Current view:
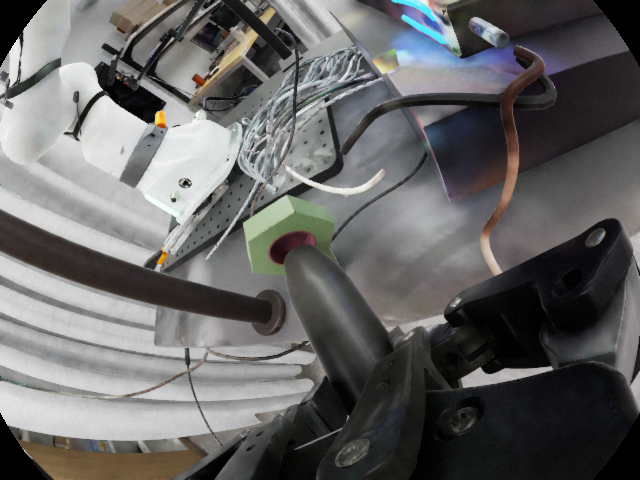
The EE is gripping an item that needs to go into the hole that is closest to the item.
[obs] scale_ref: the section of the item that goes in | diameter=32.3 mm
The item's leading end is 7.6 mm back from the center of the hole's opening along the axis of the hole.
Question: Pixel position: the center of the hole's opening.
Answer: (292, 249)
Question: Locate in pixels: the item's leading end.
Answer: (300, 257)
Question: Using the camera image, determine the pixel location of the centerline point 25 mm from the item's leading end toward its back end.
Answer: (316, 284)
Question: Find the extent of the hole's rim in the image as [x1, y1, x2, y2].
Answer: [269, 232, 314, 264]
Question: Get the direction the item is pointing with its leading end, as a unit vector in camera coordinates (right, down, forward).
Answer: [-0.43, -0.63, 0.64]
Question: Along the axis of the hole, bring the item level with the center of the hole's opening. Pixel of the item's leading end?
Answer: (297, 248)
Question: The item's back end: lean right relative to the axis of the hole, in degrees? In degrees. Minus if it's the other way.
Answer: 5.0
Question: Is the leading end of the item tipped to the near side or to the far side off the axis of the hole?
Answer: Far side
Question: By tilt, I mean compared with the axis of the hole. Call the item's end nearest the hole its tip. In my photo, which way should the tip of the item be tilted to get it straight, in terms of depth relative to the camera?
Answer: Toward the camera
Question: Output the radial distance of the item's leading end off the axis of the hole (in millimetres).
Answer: 3
